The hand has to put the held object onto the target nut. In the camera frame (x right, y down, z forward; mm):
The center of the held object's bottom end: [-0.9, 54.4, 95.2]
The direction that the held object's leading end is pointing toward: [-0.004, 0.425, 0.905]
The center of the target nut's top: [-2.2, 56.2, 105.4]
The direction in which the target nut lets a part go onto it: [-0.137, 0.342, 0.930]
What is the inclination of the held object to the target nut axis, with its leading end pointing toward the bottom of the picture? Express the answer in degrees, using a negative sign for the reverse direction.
5
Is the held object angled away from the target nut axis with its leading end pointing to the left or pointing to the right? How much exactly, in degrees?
8° right
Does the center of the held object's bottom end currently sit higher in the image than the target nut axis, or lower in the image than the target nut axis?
lower
